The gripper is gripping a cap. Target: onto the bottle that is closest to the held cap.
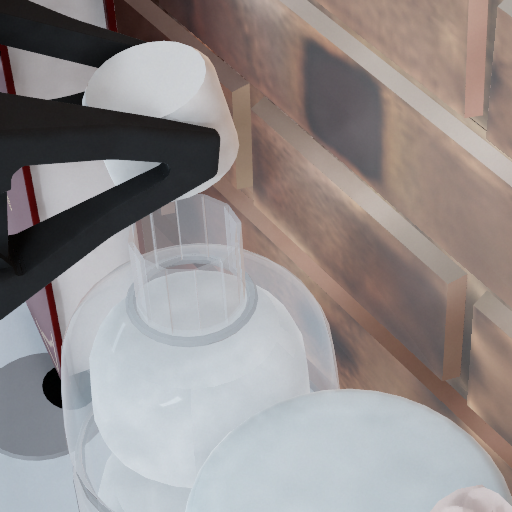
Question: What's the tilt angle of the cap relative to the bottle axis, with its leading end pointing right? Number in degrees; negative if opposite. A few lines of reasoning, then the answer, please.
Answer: Leading end at (174, 155)
20 mm back along its center line: (153, 105)
If it were straight, that would be at (168, 101)
The difference has a component of 15.3 px left
At about 3.66 px/mm, that's 15.3 / 3.66 = 4.2 mm
Its top leans asin(4.2 / 20) = 12° that way, so its leading end points right
Answer: +12
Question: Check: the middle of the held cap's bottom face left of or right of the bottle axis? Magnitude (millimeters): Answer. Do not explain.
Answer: 0.7 mm left
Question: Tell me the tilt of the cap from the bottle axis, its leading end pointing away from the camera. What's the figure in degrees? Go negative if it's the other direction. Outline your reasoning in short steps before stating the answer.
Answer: Leading end at (174, 155)
20 mm back along its center line: (153, 105)
If it were straight, that would be at (168, 101)
The difference has a component of 1.2 px towards the camera
At about 2.37 px/mm, that's 1.2 / 2.37 = 0.5 mm
Its top leans asin(0.5 / 20) = 1° that way, so its leading end points away from the camera
Answer: +1
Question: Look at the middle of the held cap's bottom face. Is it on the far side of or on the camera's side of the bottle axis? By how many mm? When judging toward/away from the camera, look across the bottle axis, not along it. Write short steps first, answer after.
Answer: Leading end at (174, 155), bottle at (184, 232)
Gap along the axis ≈ 14.7 mm
Pushed straight on, it lands at (178, 193)
Its miss has a component of 39.0 px away from the camera
Scale that way ≈ 2.44 px/mm
Offset = 39.0 / 2.44 = 16.0 mm
Answer: 16.0 mm to the far side
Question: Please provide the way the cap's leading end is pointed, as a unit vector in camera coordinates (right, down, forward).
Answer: [0.25, 0.64, 0.73]
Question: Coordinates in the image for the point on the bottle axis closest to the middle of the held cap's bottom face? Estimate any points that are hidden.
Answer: (180, 194)
